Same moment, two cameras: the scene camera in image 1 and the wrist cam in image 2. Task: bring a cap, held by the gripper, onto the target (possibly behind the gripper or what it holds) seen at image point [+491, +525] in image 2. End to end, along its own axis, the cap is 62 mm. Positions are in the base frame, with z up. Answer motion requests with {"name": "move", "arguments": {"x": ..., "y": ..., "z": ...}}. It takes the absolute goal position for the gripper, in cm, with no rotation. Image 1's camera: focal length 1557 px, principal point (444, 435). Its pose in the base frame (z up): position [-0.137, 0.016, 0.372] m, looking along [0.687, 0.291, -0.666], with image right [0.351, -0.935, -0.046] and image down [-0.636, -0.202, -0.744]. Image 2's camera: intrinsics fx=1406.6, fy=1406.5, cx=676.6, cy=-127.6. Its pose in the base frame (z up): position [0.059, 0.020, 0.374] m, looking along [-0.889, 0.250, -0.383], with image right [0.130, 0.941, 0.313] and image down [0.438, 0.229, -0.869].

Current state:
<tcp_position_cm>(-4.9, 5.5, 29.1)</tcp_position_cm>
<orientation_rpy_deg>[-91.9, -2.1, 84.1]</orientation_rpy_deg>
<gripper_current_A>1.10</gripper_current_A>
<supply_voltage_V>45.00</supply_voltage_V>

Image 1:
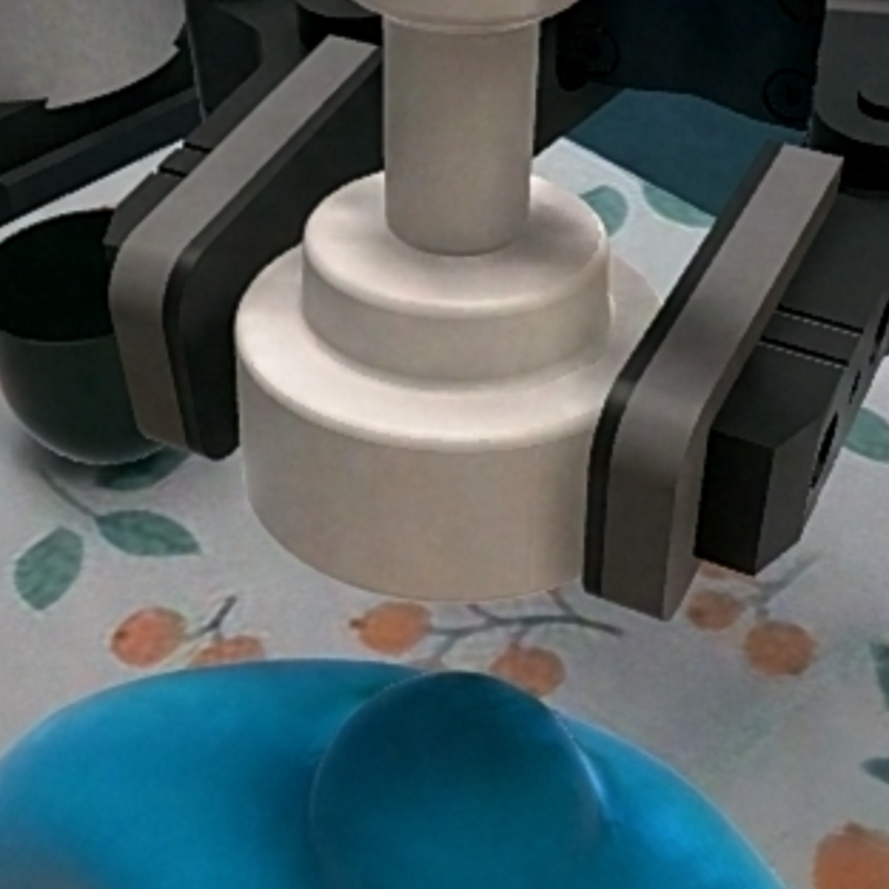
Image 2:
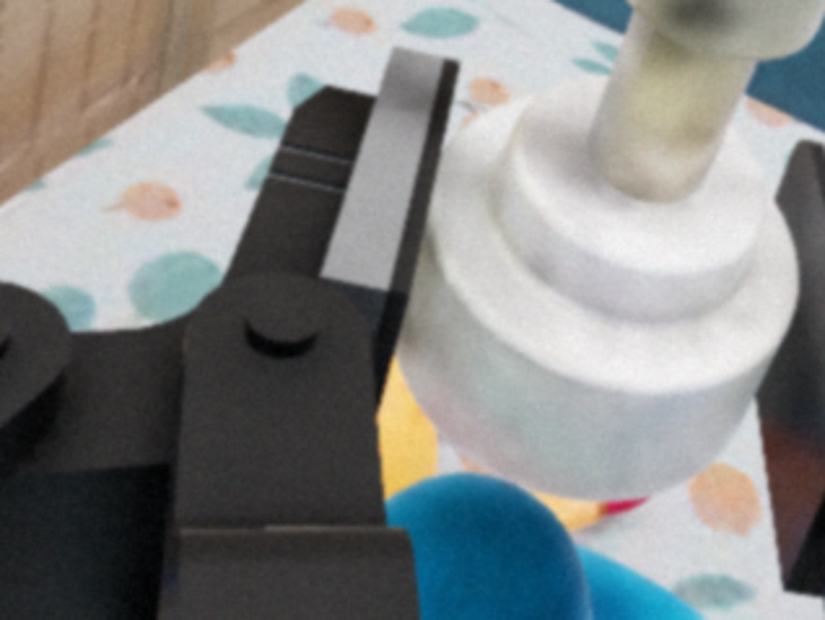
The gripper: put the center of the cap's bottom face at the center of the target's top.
{"name": "move", "arguments": {"x": -5.3, "y": 5.5, "z": 26.0}}
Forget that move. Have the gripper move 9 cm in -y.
{"name": "move", "arguments": {"x": -4.9, "y": -3.5, "z": 29.1}}
